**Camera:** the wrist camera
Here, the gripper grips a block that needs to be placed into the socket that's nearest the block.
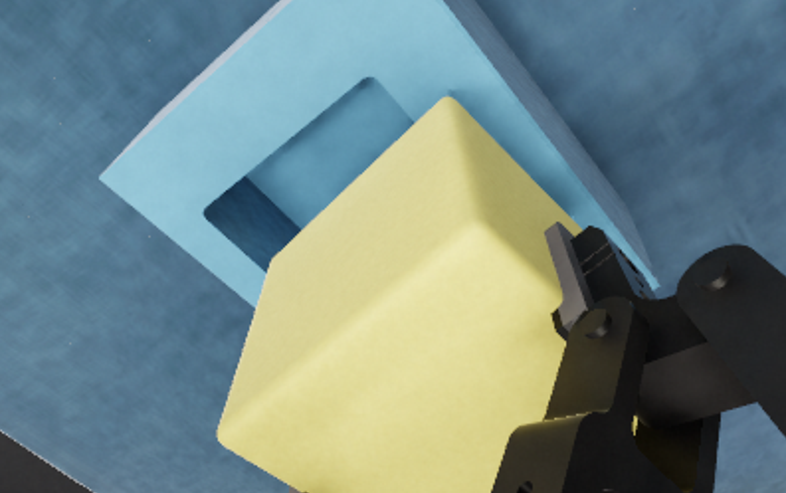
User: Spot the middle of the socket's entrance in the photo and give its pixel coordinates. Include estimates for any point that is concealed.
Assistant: (360, 229)
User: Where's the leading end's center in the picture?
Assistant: (442, 259)
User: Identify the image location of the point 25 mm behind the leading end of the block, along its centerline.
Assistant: (447, 311)
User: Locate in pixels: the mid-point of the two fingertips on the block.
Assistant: (455, 350)
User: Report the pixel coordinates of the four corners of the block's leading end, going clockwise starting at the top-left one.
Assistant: (267, 260), (447, 90), (612, 258), (437, 388)
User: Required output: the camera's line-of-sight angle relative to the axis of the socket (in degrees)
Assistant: 33
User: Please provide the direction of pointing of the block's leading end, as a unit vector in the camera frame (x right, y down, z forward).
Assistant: [-0.05, -0.52, 0.85]
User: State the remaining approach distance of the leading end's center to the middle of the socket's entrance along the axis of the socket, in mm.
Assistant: 18.4 mm
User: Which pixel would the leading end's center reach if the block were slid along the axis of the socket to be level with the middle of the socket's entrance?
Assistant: (443, 225)
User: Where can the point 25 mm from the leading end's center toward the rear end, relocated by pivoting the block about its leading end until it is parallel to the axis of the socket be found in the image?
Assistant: (440, 315)
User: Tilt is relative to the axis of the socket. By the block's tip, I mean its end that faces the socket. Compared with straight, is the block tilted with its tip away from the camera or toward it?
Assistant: It's tilted with its tip away from the camera.
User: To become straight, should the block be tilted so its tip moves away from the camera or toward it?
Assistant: It should be tilted so its tip moves toward the camera.
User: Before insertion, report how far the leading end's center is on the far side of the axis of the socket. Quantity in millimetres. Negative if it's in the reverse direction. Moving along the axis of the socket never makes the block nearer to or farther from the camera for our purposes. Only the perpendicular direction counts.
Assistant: -5.2
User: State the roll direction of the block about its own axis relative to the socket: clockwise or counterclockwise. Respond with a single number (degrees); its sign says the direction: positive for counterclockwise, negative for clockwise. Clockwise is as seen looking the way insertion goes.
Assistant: 5
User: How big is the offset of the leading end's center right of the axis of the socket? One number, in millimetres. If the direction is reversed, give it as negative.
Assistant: 25.2
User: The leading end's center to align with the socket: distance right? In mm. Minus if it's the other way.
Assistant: -25.2
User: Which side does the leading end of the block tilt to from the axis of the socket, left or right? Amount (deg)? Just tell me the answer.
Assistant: 3 degrees left
